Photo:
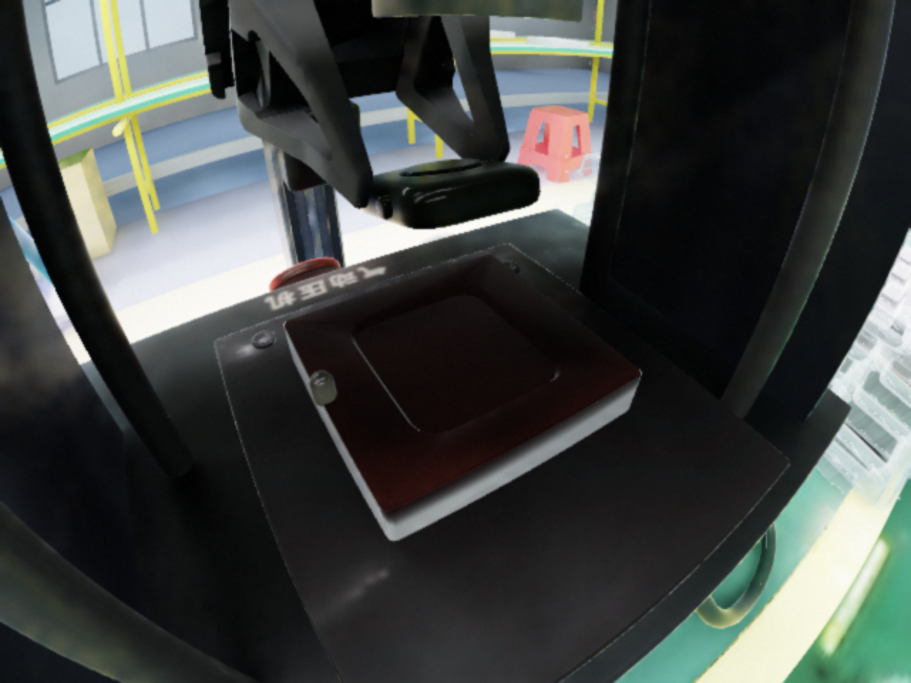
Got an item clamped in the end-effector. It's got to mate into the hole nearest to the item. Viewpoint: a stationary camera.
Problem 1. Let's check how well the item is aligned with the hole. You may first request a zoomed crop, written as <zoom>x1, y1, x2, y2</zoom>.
<zoom>280, 60, 730, 510</zoom>
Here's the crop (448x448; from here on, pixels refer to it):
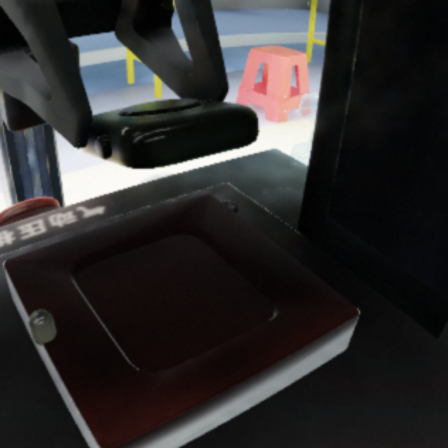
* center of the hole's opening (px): (171, 284)
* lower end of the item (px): (165, 145)
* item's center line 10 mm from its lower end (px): (160, 109)
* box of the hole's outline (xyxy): [60, 218, 294, 382]
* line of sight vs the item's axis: 78 deg
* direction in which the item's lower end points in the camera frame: [0.12, 0.87, 0.48]
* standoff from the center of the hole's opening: 34.9 mm
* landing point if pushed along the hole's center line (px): (166, 248)

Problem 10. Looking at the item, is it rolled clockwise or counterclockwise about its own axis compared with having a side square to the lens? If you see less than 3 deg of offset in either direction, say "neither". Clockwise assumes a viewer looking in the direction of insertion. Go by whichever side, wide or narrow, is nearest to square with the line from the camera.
counterclockwise

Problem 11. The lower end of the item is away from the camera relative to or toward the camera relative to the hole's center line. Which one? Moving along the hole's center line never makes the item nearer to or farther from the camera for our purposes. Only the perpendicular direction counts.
away

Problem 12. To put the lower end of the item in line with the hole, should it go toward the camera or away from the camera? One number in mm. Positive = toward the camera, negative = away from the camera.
17.3

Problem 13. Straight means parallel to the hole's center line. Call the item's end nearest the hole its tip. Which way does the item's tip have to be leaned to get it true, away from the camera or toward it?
Away

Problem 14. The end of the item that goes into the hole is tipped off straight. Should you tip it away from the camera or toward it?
away

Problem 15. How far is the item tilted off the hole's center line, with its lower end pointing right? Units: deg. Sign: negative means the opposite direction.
7

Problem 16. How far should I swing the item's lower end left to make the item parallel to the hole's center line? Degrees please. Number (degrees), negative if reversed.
7
